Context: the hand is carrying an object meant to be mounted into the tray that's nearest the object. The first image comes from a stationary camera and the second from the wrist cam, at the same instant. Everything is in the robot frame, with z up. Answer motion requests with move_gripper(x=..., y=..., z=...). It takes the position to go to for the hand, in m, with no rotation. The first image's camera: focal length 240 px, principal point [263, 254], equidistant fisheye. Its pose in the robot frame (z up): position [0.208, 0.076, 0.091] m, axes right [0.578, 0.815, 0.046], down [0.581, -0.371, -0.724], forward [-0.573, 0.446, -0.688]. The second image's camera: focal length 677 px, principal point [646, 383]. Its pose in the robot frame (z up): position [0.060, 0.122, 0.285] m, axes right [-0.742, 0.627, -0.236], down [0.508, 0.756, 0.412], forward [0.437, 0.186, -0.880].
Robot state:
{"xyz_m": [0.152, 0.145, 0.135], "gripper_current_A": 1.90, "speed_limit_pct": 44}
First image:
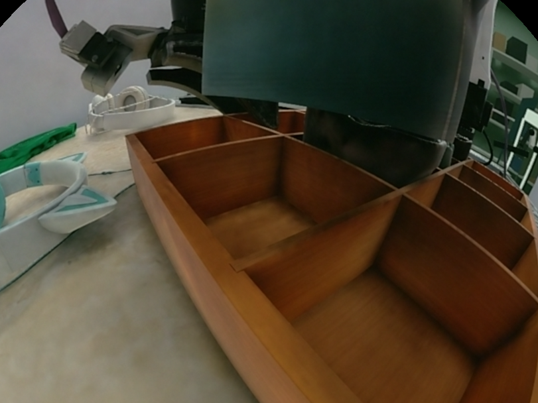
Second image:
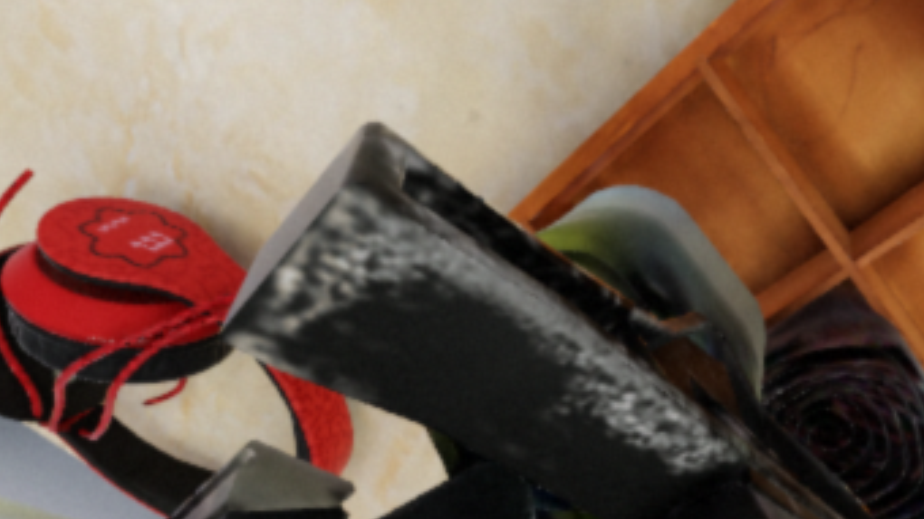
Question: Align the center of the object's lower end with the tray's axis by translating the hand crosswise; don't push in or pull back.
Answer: move_gripper(x=0.130, y=0.136, z=0.135)
